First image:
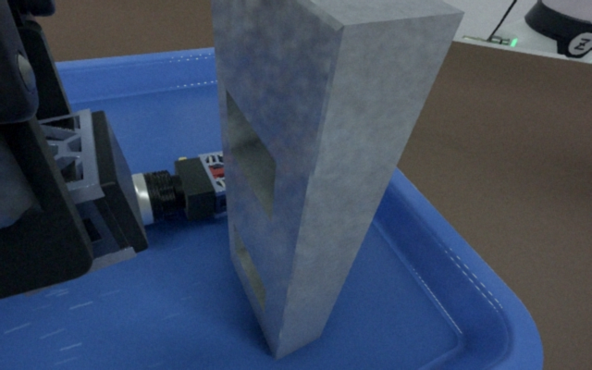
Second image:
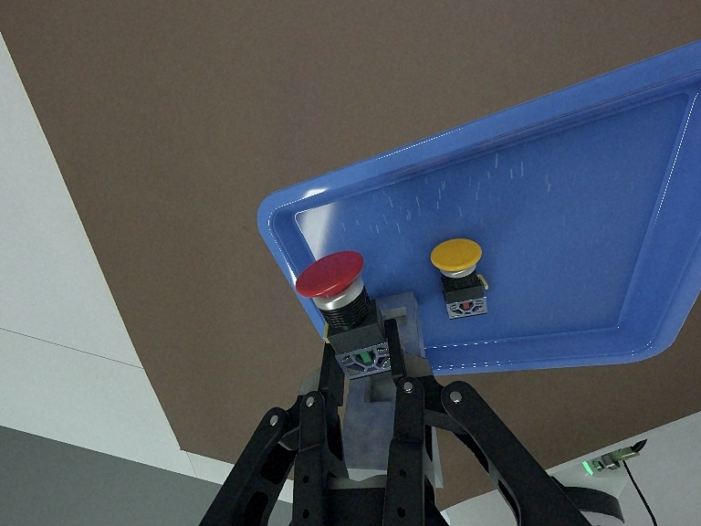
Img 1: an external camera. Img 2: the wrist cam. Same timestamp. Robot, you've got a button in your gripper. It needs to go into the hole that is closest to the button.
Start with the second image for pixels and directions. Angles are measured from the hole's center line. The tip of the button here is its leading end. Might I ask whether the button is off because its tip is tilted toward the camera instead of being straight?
Yes
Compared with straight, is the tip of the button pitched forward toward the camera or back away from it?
The tip is pitched forward toward the camera.
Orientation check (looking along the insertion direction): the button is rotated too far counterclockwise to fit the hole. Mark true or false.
True
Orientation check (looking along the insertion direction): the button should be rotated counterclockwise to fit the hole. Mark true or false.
False
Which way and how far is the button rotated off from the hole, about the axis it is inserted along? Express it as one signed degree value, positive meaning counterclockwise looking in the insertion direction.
+8°
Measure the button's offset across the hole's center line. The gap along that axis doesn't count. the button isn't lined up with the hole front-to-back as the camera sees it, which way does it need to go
back, away from the camera
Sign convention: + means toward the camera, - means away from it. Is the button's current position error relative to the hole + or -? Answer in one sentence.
The error is +.
